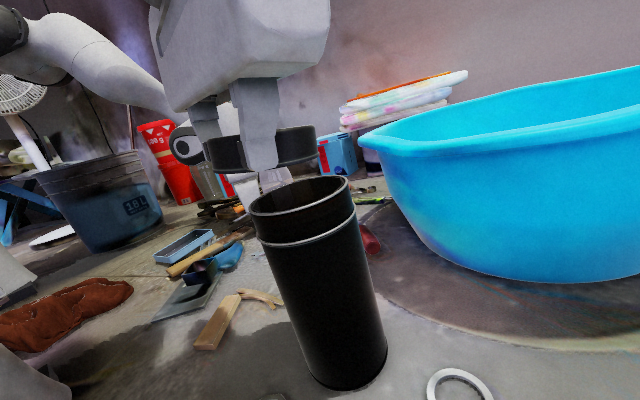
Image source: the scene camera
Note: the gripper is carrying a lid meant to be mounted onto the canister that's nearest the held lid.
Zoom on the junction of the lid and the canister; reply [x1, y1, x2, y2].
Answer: [160, 50, 400, 290]
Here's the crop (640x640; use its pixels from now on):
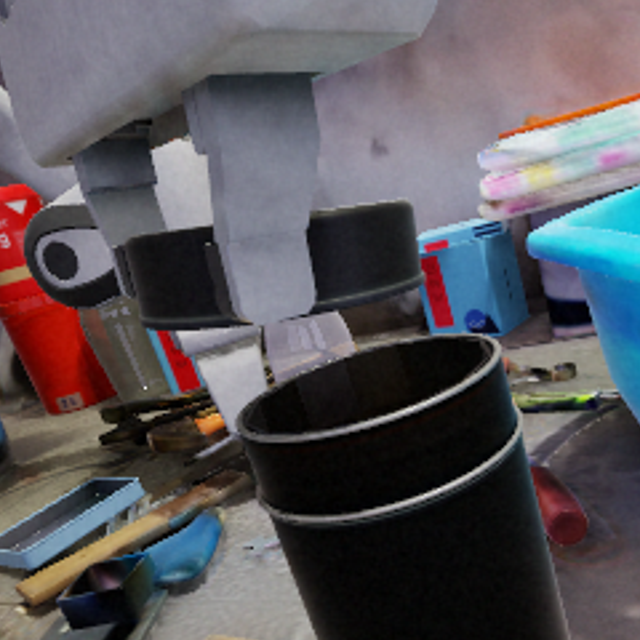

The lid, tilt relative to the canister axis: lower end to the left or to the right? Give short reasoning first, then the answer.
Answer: Lower end at (287, 299)
10 mm back along its center line: (281, 265)
If it were straight, that would be at (276, 266)
The difference has a component of 4.6 px to the right
At about 3.45 px/mm, that's 4.6 / 3.45 = 1.3 mm
Its back end leans asin(1.3 / 10) = 7° that way, so its lower end points to the left
Answer: Left

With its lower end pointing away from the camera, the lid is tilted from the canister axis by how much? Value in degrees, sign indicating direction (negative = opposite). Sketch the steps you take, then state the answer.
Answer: If it were straight, the lid would be seen about 83° from end-on
It's seen about 83° from end-on
Its back end leans 83 - 83 = 0°
Answer: 0

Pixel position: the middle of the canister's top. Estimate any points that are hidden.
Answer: (367, 377)

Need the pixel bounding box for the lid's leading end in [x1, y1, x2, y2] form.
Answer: [141, 275, 425, 331]

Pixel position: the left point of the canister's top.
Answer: (233, 419)

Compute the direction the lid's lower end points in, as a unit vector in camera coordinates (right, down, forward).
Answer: [0.13, 0.95, 0.29]

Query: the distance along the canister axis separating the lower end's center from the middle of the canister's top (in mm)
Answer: 26.6

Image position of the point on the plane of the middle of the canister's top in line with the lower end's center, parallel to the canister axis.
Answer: (315, 381)
